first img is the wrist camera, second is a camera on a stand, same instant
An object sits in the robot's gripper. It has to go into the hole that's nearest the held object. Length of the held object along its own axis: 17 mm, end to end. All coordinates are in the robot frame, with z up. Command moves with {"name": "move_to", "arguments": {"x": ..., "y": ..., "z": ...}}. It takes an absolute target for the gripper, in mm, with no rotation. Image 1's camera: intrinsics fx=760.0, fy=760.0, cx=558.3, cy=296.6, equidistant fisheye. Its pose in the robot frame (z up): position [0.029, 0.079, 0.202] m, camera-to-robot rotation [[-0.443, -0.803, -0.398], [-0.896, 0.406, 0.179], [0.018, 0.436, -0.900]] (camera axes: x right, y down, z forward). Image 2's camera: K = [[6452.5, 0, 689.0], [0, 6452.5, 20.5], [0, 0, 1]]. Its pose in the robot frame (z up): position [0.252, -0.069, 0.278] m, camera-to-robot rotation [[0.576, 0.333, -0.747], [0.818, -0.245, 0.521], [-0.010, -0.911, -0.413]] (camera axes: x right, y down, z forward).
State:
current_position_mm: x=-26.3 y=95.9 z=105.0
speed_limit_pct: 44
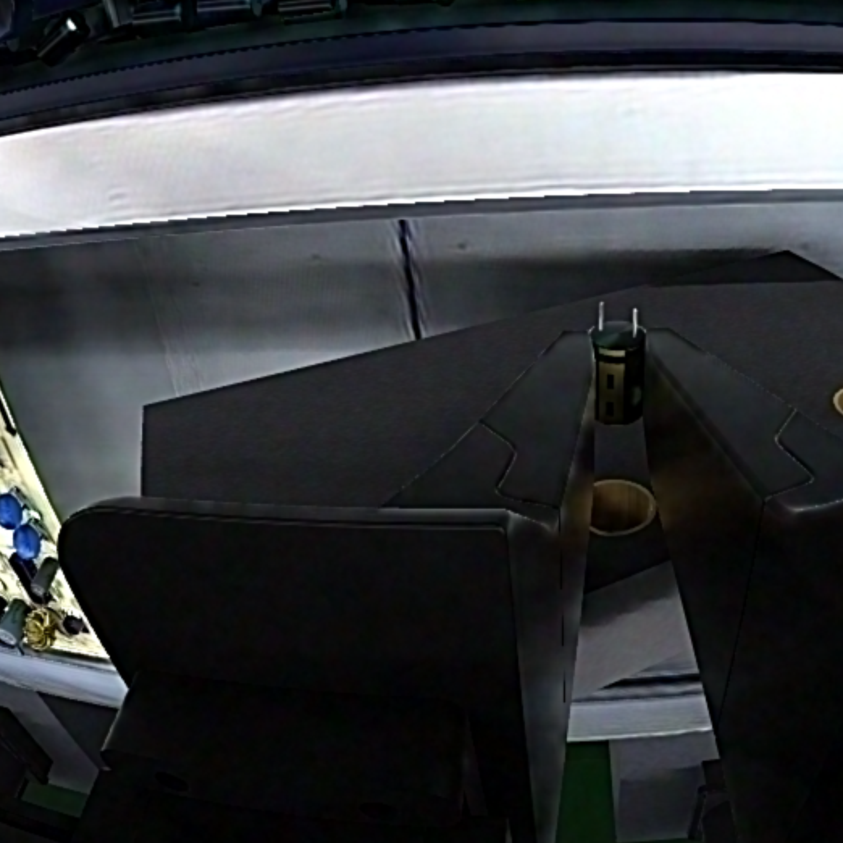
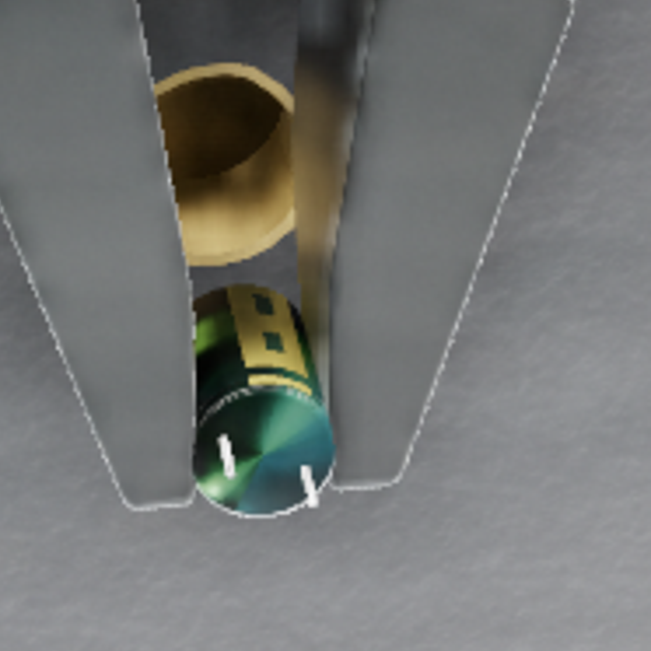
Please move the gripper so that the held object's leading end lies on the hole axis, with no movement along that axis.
{"name": "move_to", "arguments": {"x": -26.1, "y": 96.2, "z": 109.4}}
